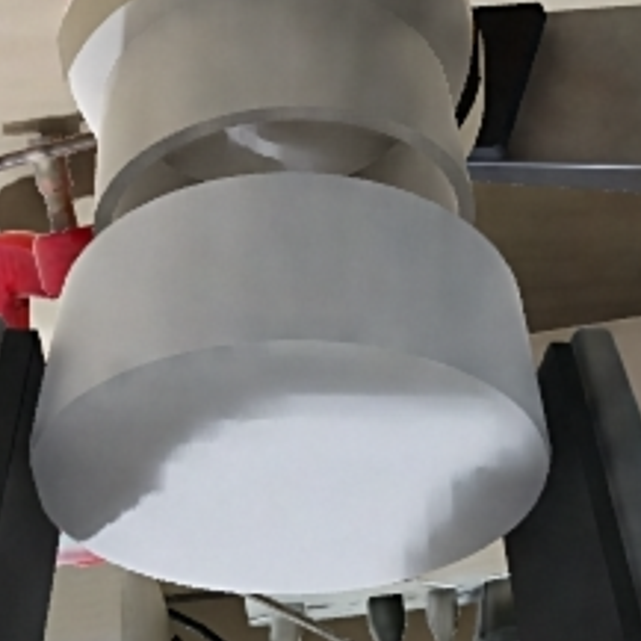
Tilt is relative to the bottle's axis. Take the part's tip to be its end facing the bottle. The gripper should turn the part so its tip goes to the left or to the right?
So the tip goes to the left.
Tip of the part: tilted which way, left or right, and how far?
4.4° to the right
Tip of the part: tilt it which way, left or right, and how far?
4.4° to the left
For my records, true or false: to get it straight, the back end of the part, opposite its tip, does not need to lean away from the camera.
False
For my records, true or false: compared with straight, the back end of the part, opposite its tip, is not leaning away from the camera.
True
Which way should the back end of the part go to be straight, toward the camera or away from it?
Away from the camera, by 7.0°.
